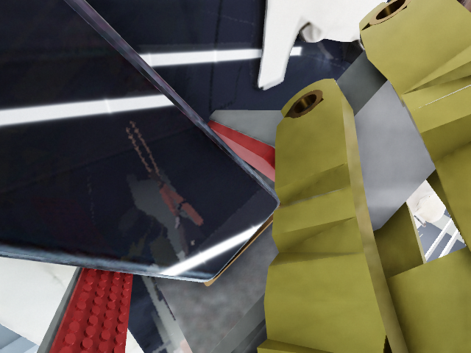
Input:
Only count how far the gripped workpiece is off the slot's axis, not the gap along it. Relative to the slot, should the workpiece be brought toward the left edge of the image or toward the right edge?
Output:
It should be brought toward the right edge.
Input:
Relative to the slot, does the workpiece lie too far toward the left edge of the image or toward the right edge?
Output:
It lies too far toward the left edge.
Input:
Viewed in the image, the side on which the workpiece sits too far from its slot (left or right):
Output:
Left
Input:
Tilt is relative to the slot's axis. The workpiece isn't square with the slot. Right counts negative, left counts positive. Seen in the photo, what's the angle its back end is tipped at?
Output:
9°
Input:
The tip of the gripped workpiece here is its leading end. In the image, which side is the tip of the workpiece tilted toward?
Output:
Right
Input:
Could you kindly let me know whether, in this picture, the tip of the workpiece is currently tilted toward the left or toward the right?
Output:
The tip is tilted toward the right.
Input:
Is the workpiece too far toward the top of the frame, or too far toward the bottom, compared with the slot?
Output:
Too far toward the bottom
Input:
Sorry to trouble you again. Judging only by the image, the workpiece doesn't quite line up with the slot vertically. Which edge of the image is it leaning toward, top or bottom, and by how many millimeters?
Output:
Bottom, 2.9 mm
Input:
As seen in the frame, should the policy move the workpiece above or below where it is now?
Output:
Above
